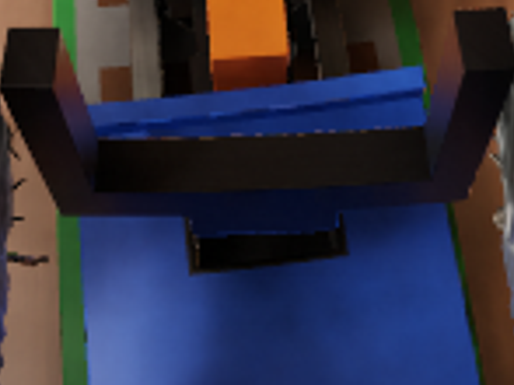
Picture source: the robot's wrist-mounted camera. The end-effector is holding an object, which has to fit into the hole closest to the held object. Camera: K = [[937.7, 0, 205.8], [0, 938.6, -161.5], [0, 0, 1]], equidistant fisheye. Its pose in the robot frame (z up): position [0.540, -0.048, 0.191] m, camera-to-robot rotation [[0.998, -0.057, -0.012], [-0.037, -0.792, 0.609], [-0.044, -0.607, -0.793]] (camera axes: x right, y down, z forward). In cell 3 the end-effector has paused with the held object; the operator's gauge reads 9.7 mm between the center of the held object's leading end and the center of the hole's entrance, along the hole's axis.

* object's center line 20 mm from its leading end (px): (261, 151)
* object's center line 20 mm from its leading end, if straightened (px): (265, 172)
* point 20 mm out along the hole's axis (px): (266, 193)
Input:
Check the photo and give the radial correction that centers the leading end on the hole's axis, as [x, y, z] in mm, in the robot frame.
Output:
[0.2, 0.0, 0.0]
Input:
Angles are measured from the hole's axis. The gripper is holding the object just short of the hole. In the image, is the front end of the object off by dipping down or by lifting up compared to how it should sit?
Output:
down
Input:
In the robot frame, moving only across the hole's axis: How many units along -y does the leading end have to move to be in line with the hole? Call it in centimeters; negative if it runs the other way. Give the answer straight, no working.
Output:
0.00
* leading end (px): (264, 213)
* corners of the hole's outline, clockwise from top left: (189, 206), (331, 189), (340, 250), (195, 267)
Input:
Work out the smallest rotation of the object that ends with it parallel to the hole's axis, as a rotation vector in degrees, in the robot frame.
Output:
[8, 1, 0]
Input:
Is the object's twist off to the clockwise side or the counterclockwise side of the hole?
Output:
clockwise
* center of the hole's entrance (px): (264, 228)
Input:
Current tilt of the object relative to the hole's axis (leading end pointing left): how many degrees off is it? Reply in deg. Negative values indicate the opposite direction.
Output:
-1
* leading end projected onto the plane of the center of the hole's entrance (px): (263, 229)
